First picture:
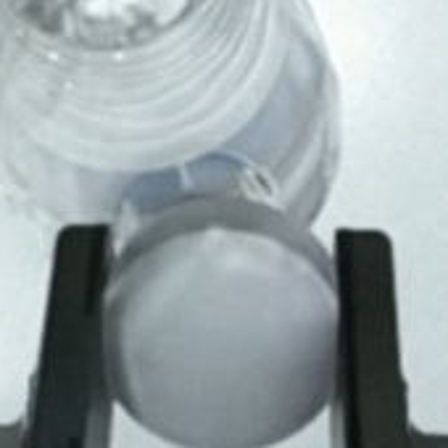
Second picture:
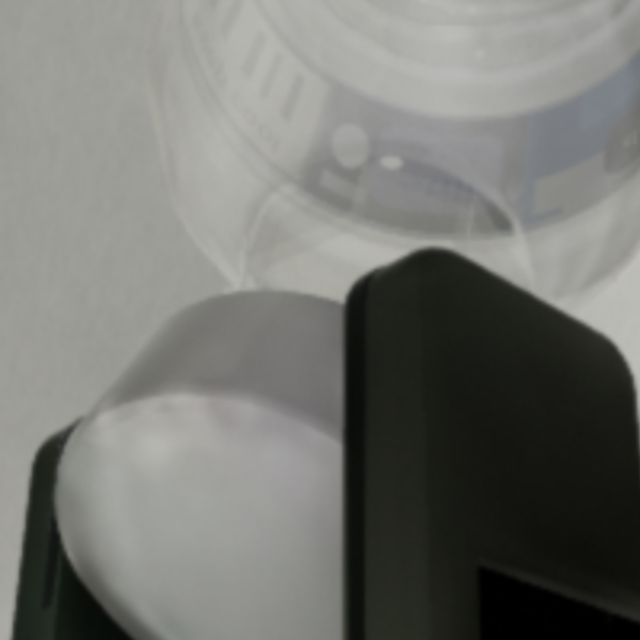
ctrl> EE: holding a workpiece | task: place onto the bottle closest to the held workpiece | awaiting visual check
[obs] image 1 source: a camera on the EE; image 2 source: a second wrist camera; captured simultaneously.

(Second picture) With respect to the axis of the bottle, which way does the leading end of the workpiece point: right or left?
right

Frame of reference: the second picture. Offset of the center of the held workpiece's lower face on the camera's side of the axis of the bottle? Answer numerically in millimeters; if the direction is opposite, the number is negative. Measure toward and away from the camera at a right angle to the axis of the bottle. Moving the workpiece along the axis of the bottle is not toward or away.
1.6

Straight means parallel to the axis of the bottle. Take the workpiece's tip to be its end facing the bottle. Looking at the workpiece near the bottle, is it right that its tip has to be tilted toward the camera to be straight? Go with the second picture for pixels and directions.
No

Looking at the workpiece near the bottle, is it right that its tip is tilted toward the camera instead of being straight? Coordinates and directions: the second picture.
Yes
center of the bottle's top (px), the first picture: (206, 261)
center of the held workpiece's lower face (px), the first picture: (224, 305)
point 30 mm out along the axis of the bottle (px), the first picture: (243, 386)
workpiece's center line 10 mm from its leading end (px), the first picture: (221, 340)
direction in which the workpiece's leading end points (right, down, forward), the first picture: [0.09, -0.37, 0.92]
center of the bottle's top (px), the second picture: (371, 344)
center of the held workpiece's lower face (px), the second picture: (319, 455)
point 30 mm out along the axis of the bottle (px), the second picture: (312, 624)
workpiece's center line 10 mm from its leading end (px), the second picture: (263, 553)
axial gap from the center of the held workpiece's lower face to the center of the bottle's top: 15.9 mm
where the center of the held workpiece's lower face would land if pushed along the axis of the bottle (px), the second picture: (350, 323)
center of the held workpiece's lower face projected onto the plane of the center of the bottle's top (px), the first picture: (205, 245)

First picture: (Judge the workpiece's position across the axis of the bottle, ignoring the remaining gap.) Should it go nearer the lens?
No

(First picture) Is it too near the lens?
Yes
